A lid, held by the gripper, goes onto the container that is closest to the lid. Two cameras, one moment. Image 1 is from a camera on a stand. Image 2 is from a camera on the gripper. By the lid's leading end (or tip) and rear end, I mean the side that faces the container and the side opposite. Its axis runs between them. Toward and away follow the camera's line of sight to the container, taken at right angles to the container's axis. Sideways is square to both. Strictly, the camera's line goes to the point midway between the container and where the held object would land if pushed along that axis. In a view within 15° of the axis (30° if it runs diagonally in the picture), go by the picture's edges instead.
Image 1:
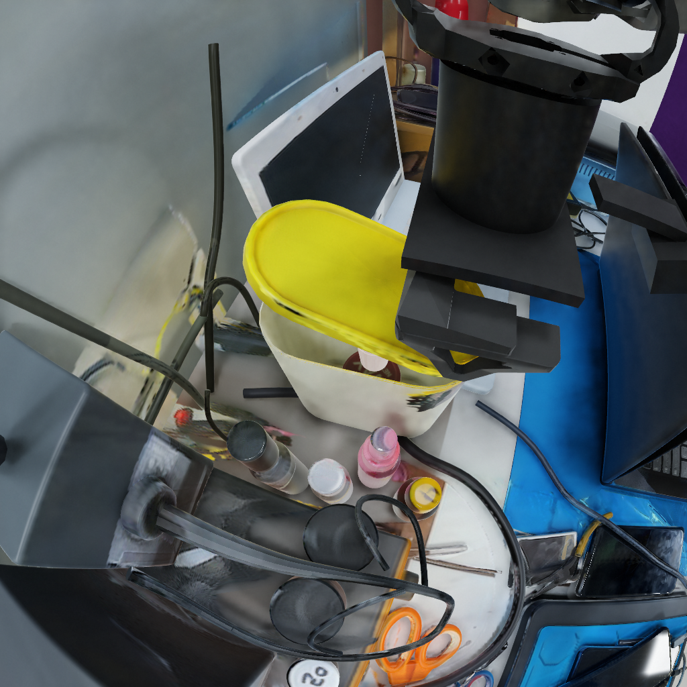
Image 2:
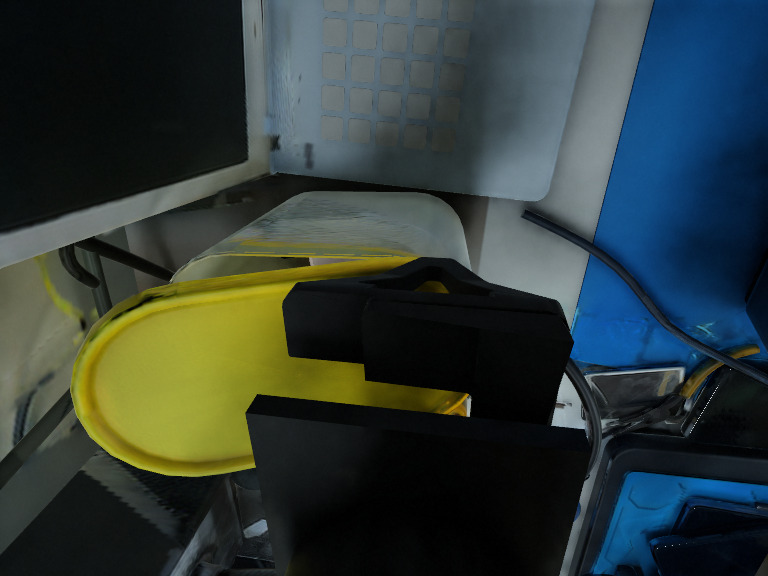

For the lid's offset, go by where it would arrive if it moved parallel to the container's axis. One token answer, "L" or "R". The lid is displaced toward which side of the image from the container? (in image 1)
R
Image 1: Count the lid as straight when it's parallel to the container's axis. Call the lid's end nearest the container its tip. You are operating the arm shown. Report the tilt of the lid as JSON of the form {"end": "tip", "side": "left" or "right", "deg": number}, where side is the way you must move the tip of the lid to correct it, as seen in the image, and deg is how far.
{"end": "tip", "side": "right", "deg": 21}
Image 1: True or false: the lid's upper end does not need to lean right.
true
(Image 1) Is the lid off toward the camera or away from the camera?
away from the camera
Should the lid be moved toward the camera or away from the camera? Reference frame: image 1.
toward the camera
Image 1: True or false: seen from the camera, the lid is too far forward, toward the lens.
False
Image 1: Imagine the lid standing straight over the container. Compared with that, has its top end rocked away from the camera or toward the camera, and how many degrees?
Toward the camera, 6 degrees.
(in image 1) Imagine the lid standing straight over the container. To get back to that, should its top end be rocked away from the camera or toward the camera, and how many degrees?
Away from the camera, 6 degrees.
